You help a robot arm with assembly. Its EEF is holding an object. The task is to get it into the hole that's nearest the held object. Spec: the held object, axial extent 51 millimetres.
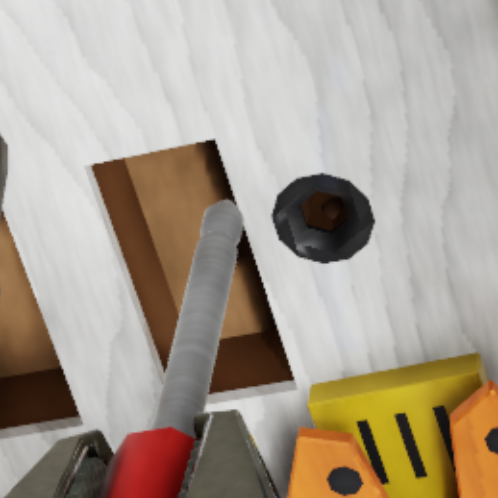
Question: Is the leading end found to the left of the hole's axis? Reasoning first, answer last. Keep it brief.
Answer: Leading end at x=226, y=205, hole at x=322, y=218
Gap along the axis ≈ 2.6 mm
Pushed straight in, it lands at x=230, y=192
Its miss has a component of 96.0 px left
Scale that way ≈ 10.05 px/mm
Offset = 96.0 / 10.05 = 9.6 mm
So: Yes

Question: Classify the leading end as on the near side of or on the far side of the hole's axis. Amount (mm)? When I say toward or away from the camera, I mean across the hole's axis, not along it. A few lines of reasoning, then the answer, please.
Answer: Leading end at x=226, y=205, hole at x=322, y=218
Gap along the axis ≈ 2.6 mm
Pushed straight in, it lands at x=230, y=192
Its miss has a component of 4.7 px to the near side
Scale that way ≈ 8.71 px/mm
Offset = 4.7 / 8.71 = 0.5 mm
So: 0.5 mm to the near side

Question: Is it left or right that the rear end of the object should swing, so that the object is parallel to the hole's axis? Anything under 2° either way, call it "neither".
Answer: neither

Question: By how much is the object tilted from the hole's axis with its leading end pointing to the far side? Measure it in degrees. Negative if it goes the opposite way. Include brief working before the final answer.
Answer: Leading end at x=226, y=205
30 mm back along its center line: x=184, y=392
If it were straight, that would be at x=181, y=373
The difference has a component of 18.8 px to the far side
At about 9.66 px/mm, that's 18.8 / 9.66 = 1.9 mm
Its rear end leans asin(1.9 / 30) = 4° that way, so its leading end points to the near side
So: -4
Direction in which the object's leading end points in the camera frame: [0.18, -0.46, 0.87]
